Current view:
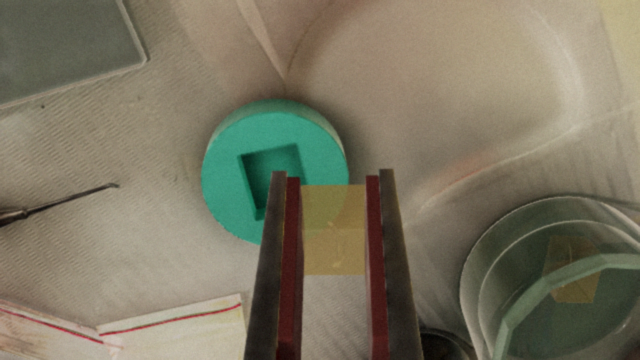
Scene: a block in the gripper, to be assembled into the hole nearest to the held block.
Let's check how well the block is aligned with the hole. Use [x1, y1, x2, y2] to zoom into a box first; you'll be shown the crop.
[180, 20, 460, 300]
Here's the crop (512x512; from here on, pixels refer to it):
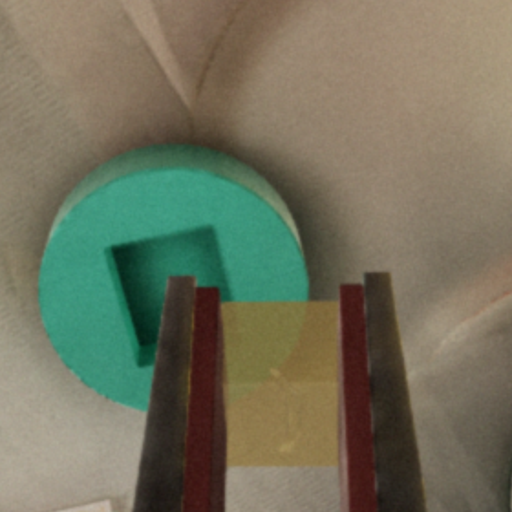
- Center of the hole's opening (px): (174, 297)
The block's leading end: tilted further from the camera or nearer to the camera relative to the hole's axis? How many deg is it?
26 degrees nearer
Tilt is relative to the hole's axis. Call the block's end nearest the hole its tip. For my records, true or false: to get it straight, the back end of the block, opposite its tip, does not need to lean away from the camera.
True
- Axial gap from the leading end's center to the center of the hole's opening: 3.1 cm
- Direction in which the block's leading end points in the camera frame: [0.00, -0.76, 0.65]
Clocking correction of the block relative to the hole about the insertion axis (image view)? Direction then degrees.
CCW 11 deg
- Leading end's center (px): (280, 345)
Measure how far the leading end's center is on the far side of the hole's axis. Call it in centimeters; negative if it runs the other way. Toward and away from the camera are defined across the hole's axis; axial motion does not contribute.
-0.5
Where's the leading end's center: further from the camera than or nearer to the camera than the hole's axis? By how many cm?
0.5 cm nearer
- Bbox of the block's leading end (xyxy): [220, 299, 341, 388]
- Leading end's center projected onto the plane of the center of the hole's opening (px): (267, 265)
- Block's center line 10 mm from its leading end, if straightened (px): (286, 378)
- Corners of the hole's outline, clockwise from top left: (102, 248), (213, 223), (243, 345), (137, 368)
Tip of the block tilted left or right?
Right
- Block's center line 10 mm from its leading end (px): (281, 403)
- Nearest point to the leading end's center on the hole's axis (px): (172, 382)
